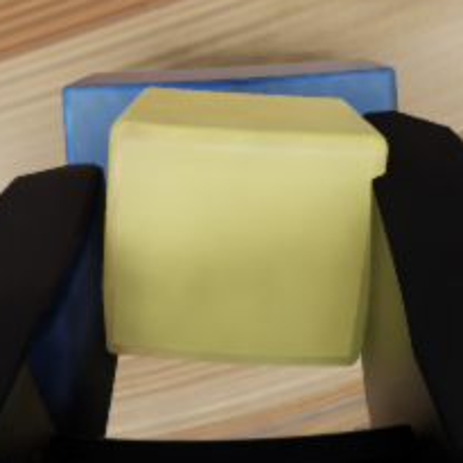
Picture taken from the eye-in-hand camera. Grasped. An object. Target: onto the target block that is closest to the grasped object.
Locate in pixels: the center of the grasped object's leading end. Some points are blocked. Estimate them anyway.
(237, 186)
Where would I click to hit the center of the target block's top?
(233, 158)
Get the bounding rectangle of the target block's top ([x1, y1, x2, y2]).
[59, 66, 401, 238]
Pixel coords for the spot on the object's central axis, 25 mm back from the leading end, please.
(240, 243)
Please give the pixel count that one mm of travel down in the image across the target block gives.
5.5
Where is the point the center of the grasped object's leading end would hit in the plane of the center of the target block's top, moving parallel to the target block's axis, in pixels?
(235, 160)
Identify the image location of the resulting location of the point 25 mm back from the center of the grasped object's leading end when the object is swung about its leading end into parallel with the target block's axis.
(242, 239)
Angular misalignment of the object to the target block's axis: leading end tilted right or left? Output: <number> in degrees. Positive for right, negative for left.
+1
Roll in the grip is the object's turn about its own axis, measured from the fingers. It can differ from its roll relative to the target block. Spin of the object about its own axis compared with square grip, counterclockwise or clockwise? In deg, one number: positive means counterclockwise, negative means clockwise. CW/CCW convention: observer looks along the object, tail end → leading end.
-7
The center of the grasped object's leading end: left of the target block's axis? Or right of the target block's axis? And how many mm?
0 mm
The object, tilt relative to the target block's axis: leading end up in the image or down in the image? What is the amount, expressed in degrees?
up, 1°
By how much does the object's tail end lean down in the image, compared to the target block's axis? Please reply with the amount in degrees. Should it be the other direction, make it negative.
+1
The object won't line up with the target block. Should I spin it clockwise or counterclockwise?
Spin it 7° counterclockwise.
